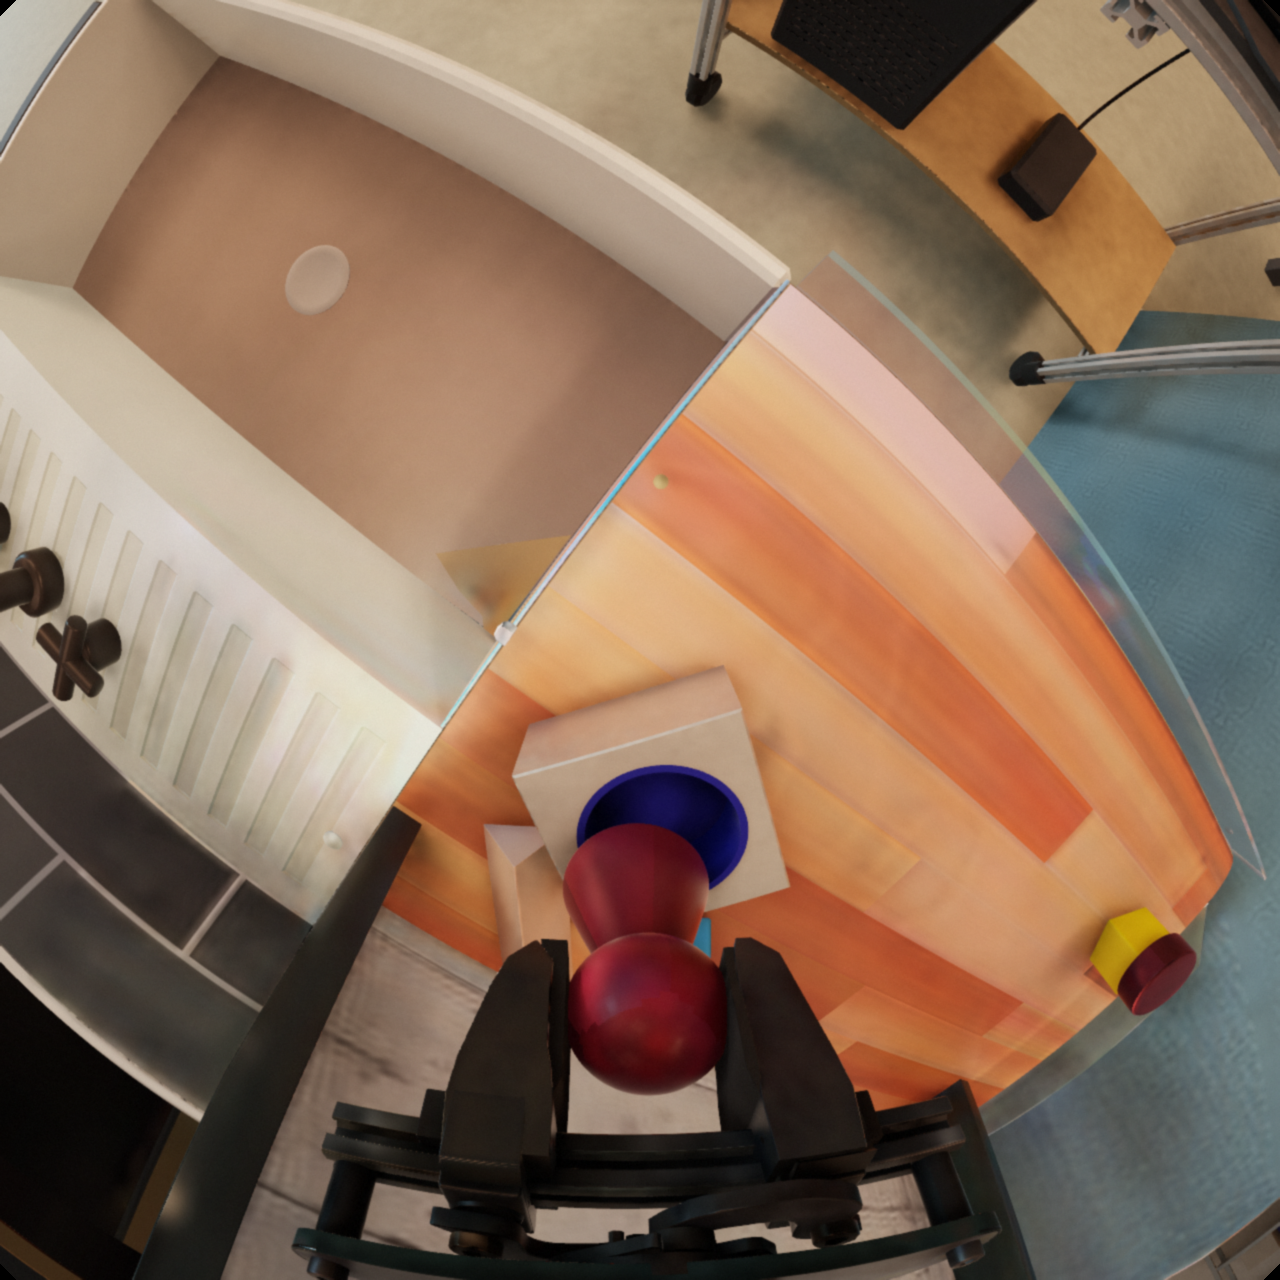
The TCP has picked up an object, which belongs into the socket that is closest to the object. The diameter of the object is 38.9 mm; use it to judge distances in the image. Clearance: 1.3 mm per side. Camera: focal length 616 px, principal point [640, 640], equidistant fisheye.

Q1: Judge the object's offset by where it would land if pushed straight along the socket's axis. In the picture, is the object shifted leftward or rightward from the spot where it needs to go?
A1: It's shifted leftward.

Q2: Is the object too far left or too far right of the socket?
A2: left

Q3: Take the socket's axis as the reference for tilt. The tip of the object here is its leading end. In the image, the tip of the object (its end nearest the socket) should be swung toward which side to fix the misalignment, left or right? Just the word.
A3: right

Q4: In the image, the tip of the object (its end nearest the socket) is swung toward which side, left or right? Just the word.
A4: left

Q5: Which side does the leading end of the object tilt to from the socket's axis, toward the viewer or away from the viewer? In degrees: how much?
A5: away, 14 deg

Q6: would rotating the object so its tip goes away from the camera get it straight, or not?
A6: no

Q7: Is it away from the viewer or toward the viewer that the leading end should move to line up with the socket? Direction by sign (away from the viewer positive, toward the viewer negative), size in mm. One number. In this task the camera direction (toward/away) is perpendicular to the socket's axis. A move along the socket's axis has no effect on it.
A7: -12

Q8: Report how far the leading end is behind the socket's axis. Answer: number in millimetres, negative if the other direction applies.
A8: +12

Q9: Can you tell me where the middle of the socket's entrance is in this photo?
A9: [663, 839]

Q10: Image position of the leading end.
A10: [635, 888]

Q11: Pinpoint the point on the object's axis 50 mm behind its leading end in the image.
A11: [644, 996]

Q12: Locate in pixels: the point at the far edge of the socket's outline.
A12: [665, 897]

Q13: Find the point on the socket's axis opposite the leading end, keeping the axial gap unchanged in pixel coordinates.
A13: [664, 851]

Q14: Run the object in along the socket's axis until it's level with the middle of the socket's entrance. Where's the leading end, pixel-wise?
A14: [635, 875]

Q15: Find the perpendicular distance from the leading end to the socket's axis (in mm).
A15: 15 mm
